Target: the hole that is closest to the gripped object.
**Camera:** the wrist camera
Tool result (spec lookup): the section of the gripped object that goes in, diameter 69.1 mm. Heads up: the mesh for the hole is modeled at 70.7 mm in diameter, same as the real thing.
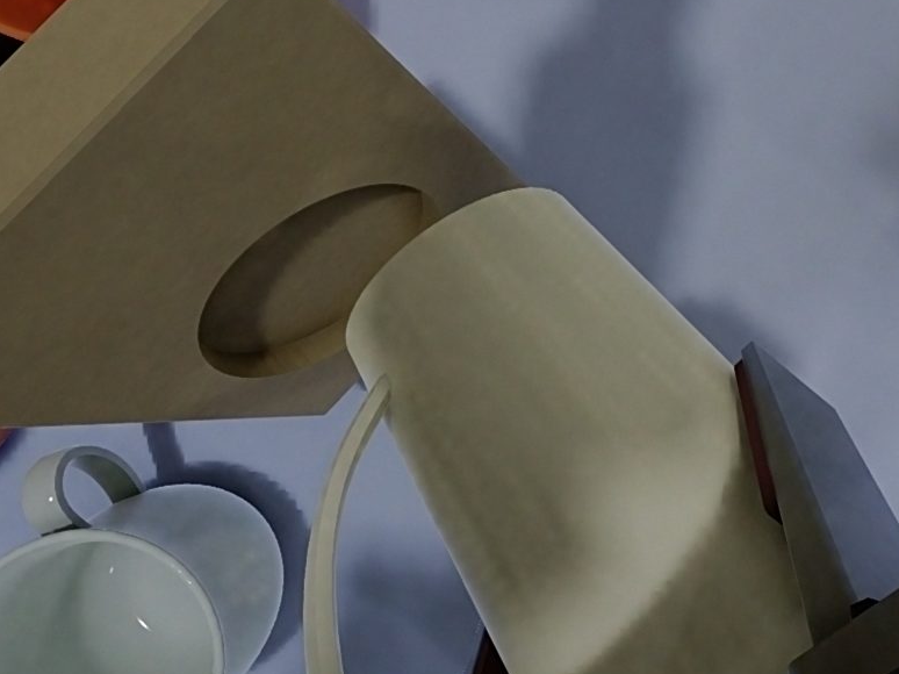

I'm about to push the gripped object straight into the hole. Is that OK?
Not yet. Tilt the gripped object's rear end 6° to the right, pivoting on its leading end. Shift the gripped object 2.68 cm to the left and 0.51 cm away from the viewer. Then push it straight in.
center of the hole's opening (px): [336, 284]
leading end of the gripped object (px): [468, 280]
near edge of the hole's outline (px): [272, 227]
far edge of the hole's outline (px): [380, 323]
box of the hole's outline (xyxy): [199, 184, 441, 378]
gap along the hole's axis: 2.76 cm
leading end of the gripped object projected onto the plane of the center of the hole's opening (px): [408, 216]
